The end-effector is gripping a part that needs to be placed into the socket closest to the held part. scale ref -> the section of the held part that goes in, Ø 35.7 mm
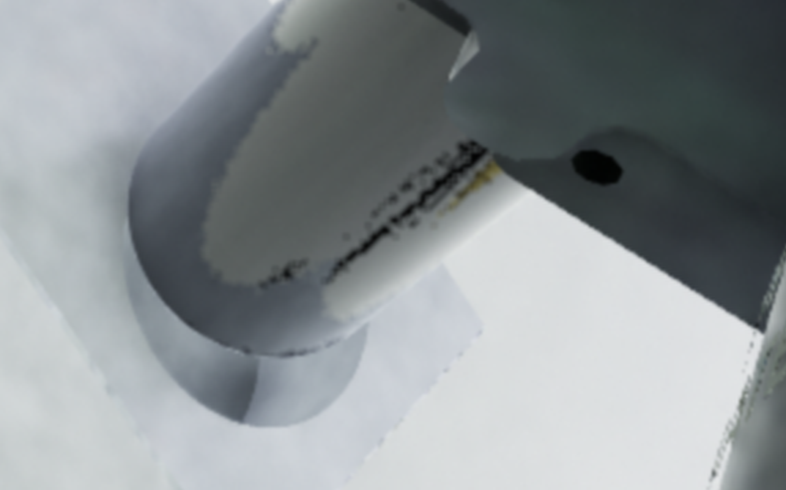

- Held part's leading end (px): [259, 226]
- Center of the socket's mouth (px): [252, 274]
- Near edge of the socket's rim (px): [140, 329]
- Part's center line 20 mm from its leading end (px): [326, 164]
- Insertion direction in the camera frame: [-0.77, 0.40, 0.50]
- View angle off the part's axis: 32°
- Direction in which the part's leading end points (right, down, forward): [-0.56, 0.48, 0.68]
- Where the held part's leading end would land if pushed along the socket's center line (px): [226, 242]
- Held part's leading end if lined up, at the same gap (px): [285, 259]

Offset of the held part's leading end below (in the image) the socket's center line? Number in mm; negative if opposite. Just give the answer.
-5.2

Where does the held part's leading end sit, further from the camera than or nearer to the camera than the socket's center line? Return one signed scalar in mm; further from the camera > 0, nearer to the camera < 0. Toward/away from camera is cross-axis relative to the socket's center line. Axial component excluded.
-1.7

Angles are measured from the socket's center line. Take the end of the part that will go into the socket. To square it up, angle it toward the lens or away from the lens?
Toward the lens

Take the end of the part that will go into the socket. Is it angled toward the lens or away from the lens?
Away from the lens
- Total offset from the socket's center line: 5.4 mm
